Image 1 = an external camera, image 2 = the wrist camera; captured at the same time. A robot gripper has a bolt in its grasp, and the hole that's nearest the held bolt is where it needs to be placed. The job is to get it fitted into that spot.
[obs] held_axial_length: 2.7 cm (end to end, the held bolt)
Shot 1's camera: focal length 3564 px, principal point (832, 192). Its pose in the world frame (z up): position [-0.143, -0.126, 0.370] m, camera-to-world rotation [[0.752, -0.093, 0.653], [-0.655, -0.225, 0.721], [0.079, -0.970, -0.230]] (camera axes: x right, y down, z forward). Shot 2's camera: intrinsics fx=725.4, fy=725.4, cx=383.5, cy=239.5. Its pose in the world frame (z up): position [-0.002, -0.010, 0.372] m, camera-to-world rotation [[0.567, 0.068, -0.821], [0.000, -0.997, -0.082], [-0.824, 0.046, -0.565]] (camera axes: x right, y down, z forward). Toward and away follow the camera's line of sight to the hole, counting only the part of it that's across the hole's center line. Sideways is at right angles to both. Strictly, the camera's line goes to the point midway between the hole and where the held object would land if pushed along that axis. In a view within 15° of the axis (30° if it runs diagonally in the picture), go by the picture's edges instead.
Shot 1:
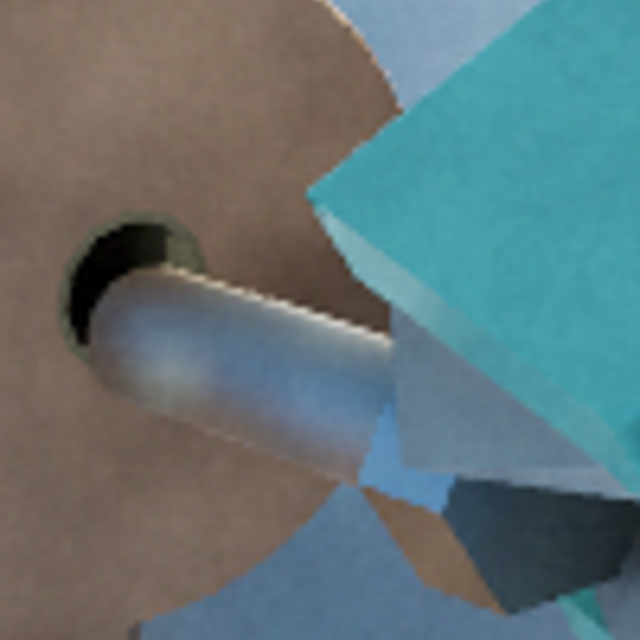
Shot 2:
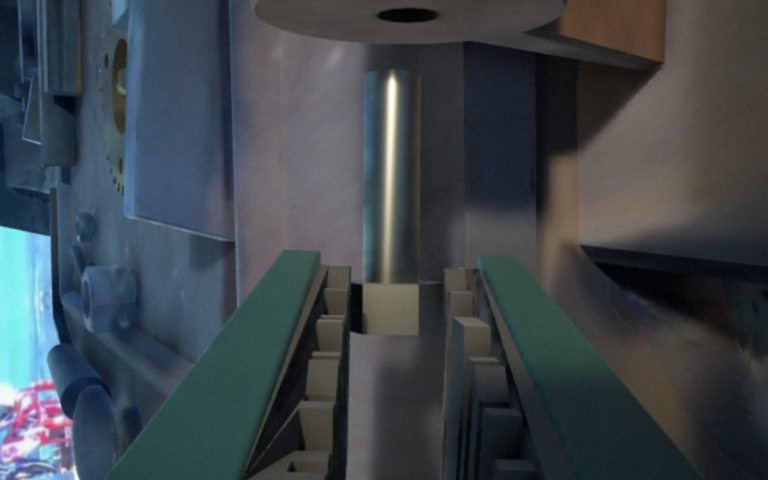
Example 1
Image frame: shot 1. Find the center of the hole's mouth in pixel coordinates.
(133, 293)
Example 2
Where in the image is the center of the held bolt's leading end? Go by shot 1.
(145, 333)
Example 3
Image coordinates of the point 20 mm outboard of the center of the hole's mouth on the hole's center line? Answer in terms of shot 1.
(389, 415)
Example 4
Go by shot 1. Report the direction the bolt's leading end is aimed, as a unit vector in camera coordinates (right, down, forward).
[-0.70, -0.17, 0.69]
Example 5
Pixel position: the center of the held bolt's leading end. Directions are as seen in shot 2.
(392, 75)
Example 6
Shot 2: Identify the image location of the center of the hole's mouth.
(408, 15)
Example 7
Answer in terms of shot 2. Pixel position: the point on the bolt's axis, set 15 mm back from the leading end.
(391, 216)
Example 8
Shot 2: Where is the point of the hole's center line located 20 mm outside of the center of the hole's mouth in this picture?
(407, 210)
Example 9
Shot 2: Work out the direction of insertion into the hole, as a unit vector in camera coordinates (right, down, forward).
[0.00, -1.00, -0.08]
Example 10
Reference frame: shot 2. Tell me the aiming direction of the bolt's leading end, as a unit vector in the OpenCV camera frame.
[0.01, -1.00, 0.00]
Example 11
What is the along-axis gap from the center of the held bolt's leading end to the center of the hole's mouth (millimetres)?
5.8 mm
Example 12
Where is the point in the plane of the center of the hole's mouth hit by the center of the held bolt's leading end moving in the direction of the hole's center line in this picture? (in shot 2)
(392, 20)
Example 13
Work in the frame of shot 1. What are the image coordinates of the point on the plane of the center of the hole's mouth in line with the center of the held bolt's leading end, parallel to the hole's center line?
(77, 300)
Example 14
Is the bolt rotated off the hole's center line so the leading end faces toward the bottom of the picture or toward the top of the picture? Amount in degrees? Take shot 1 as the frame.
down, 4 degrees
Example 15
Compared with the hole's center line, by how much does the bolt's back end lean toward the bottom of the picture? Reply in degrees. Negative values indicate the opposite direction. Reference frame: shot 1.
-4
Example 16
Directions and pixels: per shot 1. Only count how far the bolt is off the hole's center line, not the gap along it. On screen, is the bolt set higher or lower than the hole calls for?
lower
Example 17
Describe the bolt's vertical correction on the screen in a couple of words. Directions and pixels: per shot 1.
Move it up
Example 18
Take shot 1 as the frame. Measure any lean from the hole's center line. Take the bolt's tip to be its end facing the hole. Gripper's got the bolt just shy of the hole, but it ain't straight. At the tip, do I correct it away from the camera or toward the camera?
Away
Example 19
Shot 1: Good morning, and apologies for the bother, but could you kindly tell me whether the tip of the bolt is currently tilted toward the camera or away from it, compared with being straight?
Toward
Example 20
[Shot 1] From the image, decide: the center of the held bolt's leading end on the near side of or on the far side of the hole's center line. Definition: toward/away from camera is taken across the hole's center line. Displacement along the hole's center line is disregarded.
near side
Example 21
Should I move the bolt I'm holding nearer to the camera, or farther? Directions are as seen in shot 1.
I should move it farther.
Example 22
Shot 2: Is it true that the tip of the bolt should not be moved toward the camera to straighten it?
No
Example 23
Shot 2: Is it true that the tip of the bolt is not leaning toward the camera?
Yes
